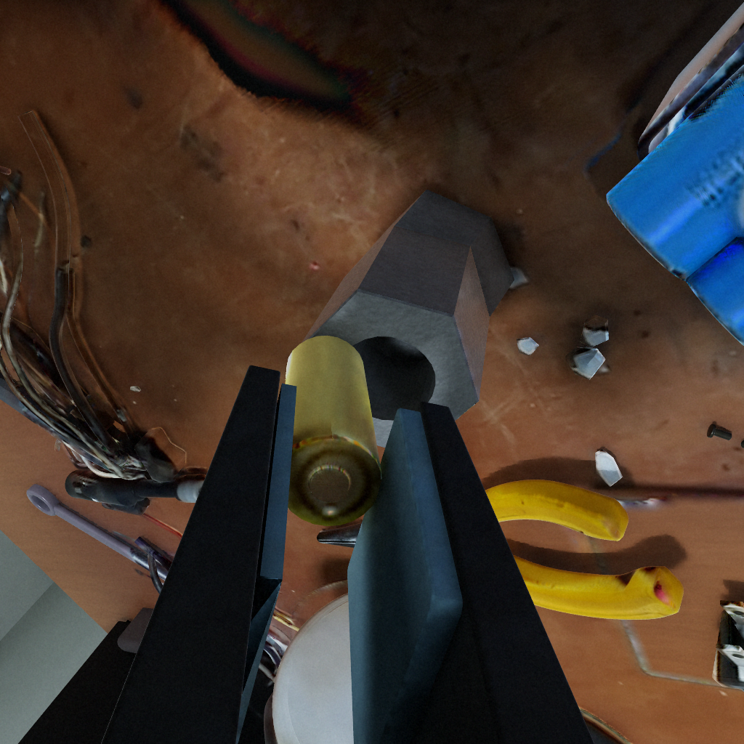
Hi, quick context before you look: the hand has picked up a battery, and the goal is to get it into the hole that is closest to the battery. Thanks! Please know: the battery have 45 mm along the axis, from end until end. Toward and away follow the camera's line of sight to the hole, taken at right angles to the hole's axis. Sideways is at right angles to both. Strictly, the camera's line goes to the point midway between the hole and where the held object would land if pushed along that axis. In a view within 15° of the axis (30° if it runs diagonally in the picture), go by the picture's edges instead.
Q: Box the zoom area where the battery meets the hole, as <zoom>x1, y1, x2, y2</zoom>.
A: <zoom>110, 230, 490, 610</zoom>
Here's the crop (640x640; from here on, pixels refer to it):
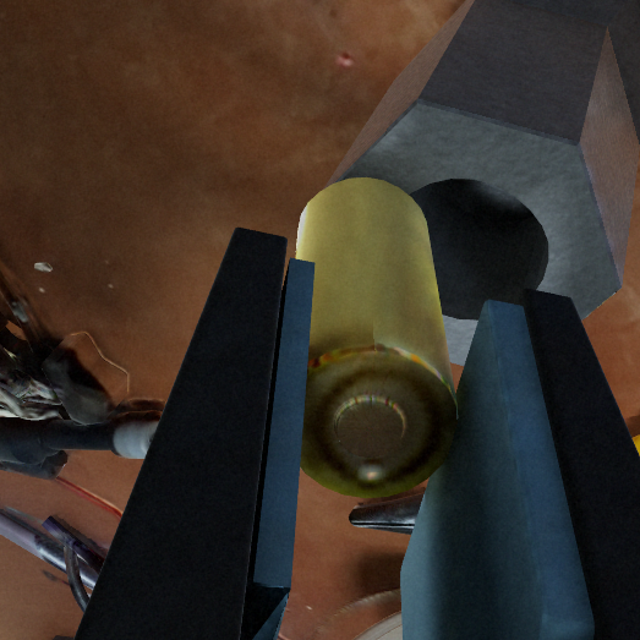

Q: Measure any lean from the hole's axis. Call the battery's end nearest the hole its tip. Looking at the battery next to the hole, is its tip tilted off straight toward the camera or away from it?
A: Its tip is tilted off away from the camera.

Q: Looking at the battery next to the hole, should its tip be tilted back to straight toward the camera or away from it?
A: Its tip should be tilted back toward the camera.

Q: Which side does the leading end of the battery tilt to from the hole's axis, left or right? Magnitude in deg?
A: 11° left

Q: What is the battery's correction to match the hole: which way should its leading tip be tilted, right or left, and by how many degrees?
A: Right, 11 degrees
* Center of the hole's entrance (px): (466, 247)
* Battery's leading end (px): (363, 230)
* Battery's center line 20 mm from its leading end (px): (365, 301)
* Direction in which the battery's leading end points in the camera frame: [-0.07, -0.35, 0.93]
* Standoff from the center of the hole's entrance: 4.4 mm
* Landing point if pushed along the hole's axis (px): (372, 213)
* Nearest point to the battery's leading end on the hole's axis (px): (459, 264)
